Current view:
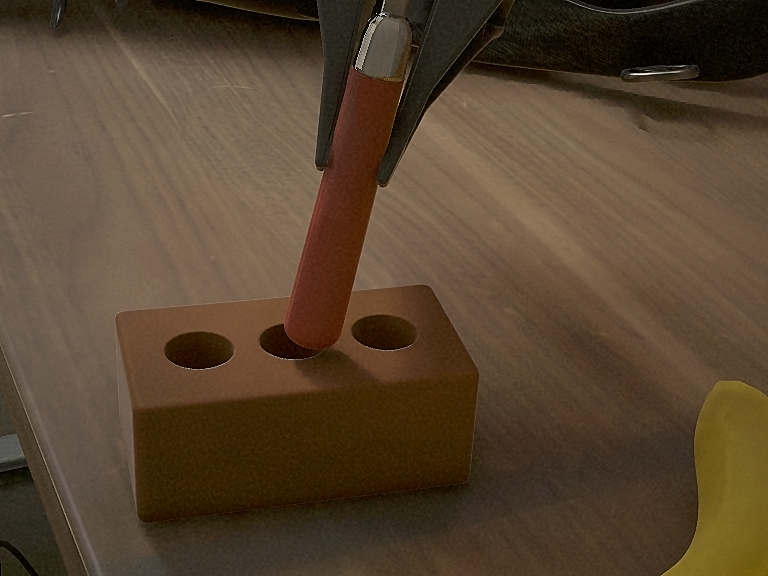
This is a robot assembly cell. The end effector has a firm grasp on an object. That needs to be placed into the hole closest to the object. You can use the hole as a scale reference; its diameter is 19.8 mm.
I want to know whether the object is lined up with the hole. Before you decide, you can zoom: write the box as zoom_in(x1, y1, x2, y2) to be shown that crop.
zoom_in(170, 130, 450, 410)
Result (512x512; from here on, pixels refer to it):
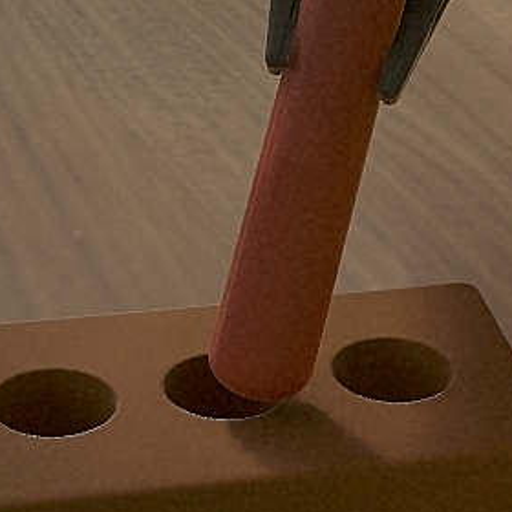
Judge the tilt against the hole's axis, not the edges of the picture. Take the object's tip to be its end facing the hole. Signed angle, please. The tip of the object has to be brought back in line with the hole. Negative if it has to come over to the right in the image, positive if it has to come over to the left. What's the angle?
-10°
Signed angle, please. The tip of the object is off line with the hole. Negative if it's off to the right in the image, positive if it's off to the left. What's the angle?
10°
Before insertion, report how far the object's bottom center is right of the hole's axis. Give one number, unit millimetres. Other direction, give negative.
4.4
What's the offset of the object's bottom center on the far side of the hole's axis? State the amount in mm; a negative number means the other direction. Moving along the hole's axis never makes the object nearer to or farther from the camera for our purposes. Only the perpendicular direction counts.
-5.6
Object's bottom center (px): (253, 387)
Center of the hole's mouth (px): (226, 385)
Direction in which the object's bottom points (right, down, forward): [-0.24, 0.83, 0.50]
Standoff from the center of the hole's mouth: 3.4 mm
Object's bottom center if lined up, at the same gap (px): (226, 368)
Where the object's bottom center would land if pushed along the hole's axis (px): (253, 405)
